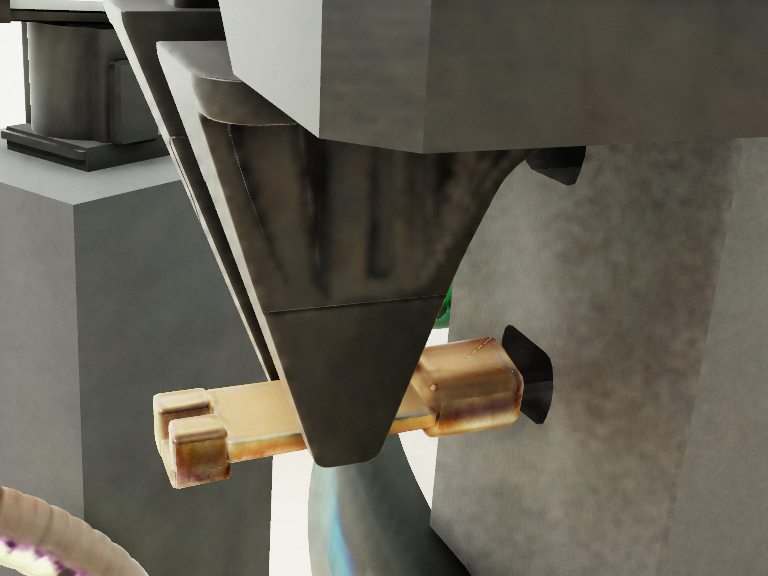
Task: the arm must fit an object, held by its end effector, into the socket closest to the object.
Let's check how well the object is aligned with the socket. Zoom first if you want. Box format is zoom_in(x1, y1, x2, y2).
zoom_in(230, 176, 630, 576)
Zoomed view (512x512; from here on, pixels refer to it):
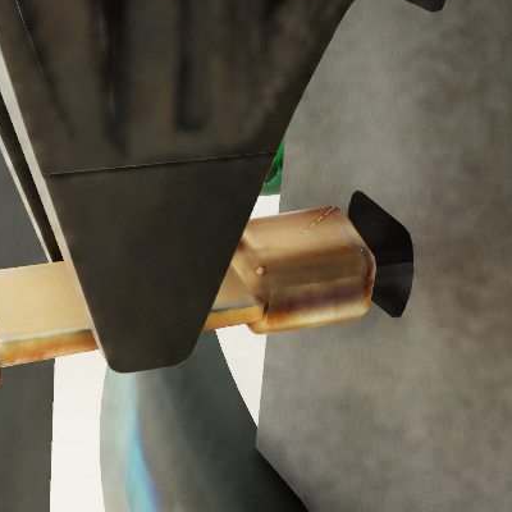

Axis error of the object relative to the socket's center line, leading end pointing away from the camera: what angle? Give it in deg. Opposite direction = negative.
-4.7

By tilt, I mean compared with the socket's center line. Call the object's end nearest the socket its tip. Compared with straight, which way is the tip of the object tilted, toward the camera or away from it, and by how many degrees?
Toward the camera, 4.7°

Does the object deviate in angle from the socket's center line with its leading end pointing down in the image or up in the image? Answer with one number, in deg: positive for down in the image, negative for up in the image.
-0.8

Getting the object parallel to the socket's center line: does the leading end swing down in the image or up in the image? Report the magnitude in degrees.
down, 0.8 deg
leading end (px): (358, 259)
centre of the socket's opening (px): (377, 255)
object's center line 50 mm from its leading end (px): (15, 313)
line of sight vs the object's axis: 64.5 deg
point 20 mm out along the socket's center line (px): (253, 272)
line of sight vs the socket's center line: 59.0 deg
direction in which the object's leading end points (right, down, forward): [0.93, -0.11, 0.34]
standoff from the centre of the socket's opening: 3 mm
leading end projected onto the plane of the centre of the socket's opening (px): (378, 256)
